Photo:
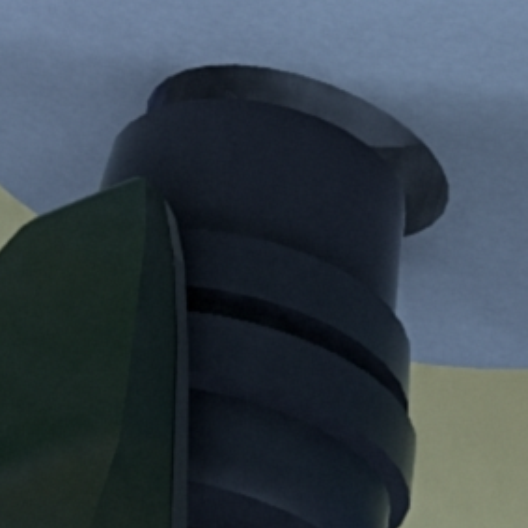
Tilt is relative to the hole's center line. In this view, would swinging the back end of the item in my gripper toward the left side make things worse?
No

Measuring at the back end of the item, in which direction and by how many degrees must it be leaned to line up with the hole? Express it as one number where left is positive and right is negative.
+7°

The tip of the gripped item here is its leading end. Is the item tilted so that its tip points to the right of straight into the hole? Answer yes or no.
no

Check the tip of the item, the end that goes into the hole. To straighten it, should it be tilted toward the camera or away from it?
Toward the camera

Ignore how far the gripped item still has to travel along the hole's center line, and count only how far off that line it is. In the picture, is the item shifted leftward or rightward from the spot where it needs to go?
It's shifted leftward.

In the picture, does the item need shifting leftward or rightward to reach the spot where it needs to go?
It needs shifting rightward.

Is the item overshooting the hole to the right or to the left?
left
